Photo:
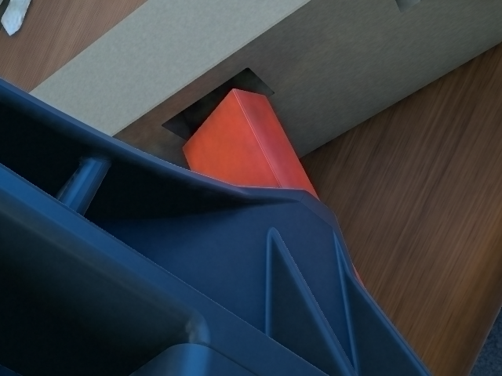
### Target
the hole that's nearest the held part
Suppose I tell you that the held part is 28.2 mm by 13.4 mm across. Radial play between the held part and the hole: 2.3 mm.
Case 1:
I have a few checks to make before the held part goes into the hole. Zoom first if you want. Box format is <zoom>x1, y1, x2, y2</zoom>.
<zoom>110, 20, 340, 250</zoom>
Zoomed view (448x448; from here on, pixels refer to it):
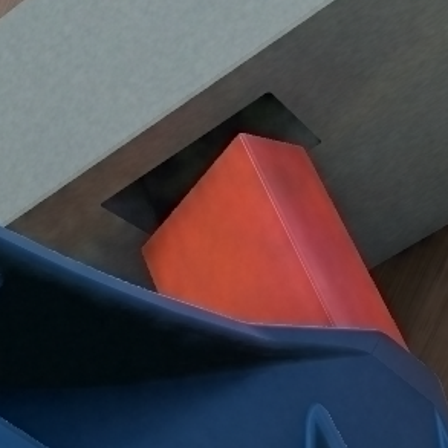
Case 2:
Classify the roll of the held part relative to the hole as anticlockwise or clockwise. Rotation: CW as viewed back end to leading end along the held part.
anticlockwise
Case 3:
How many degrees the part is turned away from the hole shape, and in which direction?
20° counterclockwise
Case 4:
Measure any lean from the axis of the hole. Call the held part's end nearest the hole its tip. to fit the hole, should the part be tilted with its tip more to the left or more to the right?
right
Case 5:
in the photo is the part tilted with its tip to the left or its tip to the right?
left
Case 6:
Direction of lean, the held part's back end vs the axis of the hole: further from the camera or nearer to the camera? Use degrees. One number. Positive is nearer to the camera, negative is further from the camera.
-1
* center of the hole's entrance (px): (212, 173)
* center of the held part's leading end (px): (219, 198)
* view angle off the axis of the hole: 54°
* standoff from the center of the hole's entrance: 5.2 mm
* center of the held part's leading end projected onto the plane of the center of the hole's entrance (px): (210, 172)
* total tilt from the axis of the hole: 4°
